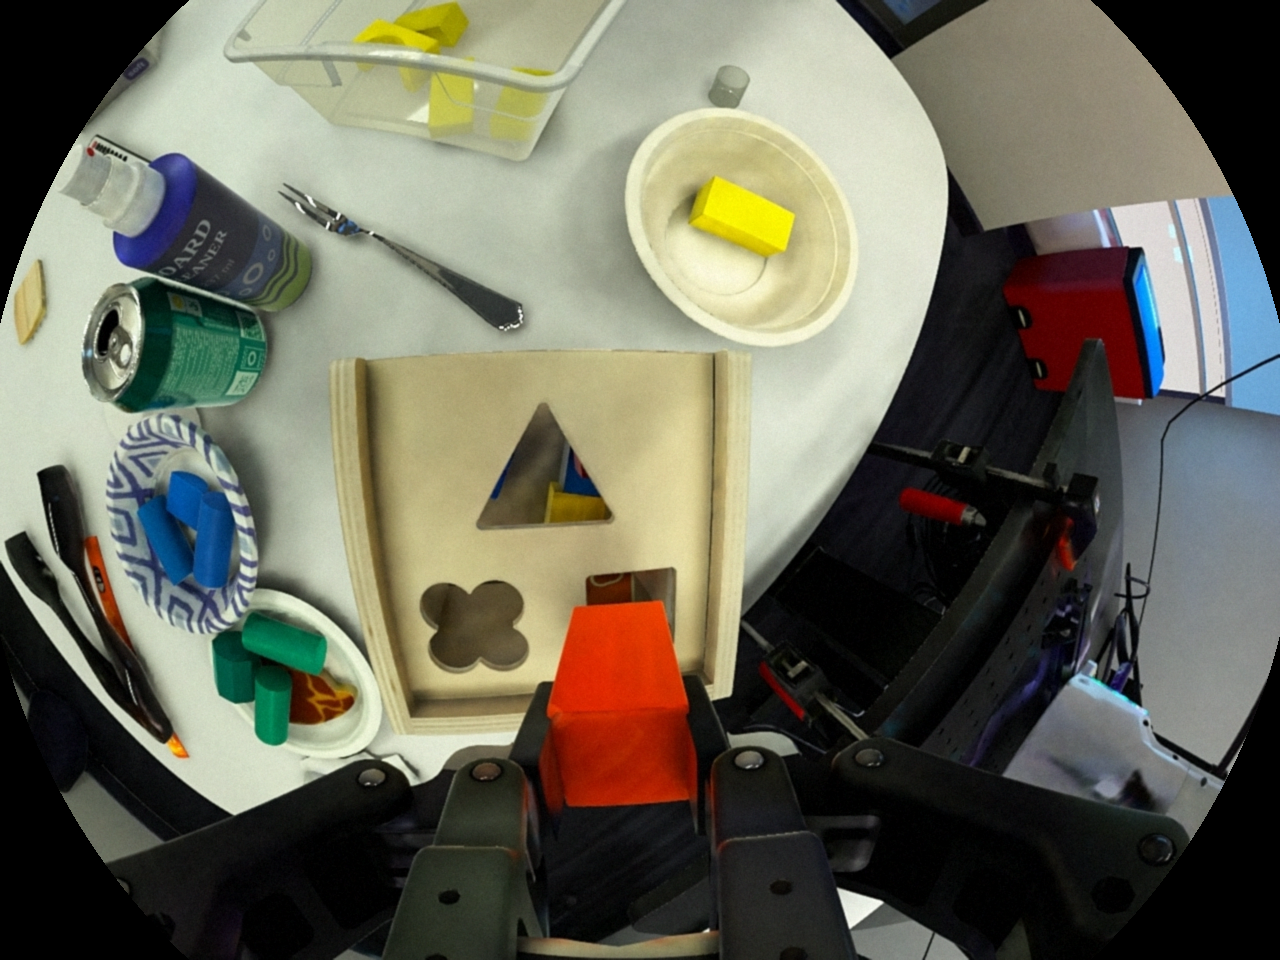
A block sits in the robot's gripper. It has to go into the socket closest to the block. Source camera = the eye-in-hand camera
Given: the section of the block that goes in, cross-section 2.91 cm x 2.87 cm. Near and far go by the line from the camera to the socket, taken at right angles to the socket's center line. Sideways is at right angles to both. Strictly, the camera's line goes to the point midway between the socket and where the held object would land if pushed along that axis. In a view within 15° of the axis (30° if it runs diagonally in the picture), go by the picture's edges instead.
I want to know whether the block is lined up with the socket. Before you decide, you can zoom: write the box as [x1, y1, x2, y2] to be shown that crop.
[450, 570, 730, 850]
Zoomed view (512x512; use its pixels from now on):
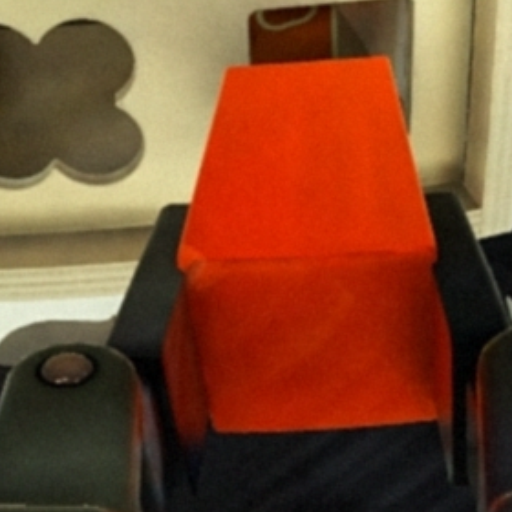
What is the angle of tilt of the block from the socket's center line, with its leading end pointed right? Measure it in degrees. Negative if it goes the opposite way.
10
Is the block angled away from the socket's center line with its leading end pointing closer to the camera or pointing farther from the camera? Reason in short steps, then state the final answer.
Leading end at (313, 133)
50 mm back along its center line: (318, 302)
If it were straight, that would be at (401, 316)
The difference has a component of 41.3 px closer to the camera
At about 5.27 px/mm, that's 41.3 / 5.27 = 7.8 mm
Its back end leans asin(7.8 / 50) = 9° that way, so its leading end points farther from the camera
So: Farther
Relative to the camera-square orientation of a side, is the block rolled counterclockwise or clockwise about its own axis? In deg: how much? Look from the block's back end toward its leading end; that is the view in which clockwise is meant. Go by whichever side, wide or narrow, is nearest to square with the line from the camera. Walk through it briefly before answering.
Across its leading end, its midline runs from (234, 138) to (393, 126)
Square to the camera, that would run from (234, 133) to (393, 130)
So it's rolled about 4° counterclockwise
So: 4° counterclockwise
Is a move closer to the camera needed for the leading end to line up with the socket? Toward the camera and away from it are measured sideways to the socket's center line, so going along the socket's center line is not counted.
No
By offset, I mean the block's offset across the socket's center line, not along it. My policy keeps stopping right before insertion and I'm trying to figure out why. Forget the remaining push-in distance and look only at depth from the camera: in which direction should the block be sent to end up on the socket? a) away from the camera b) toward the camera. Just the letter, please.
a
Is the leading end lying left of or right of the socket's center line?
Left
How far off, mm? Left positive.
8.2 mm
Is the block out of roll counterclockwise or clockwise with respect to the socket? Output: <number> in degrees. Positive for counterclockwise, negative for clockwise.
3
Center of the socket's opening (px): (333, 79)
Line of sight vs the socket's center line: 31°
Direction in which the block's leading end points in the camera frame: [-0.05, -0.10, 0.99]
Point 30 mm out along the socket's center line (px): (375, 153)
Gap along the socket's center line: 23.8 mm
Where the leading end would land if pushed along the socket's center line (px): (287, 75)
